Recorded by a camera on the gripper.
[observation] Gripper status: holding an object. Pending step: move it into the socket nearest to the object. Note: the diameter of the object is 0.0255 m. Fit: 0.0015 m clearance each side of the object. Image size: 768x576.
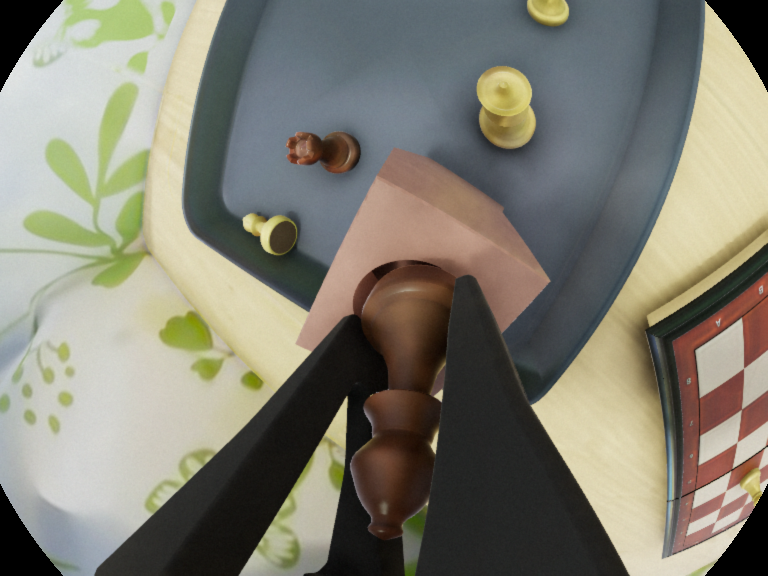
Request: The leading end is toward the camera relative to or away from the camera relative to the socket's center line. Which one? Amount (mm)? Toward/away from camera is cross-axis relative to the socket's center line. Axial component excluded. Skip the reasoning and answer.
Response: Toward, 3.4 mm

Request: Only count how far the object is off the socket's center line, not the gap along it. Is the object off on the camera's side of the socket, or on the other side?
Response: the camera's side

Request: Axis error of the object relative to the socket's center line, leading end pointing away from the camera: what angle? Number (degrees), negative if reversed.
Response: -1

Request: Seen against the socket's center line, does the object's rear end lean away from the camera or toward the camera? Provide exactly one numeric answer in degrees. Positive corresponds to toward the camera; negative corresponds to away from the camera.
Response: -1

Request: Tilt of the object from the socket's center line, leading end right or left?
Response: Right
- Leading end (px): (421, 307)
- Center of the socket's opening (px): (408, 310)
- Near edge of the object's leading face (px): (422, 262)
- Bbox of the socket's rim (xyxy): [352, 259, 465, 350]
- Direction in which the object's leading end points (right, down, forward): [0.18, -0.57, 0.80]
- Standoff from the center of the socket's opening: 3.2 mm
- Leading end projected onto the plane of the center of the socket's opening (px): (421, 299)
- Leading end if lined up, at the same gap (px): (408, 318)
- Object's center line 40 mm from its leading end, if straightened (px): (417, 476)
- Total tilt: 5°
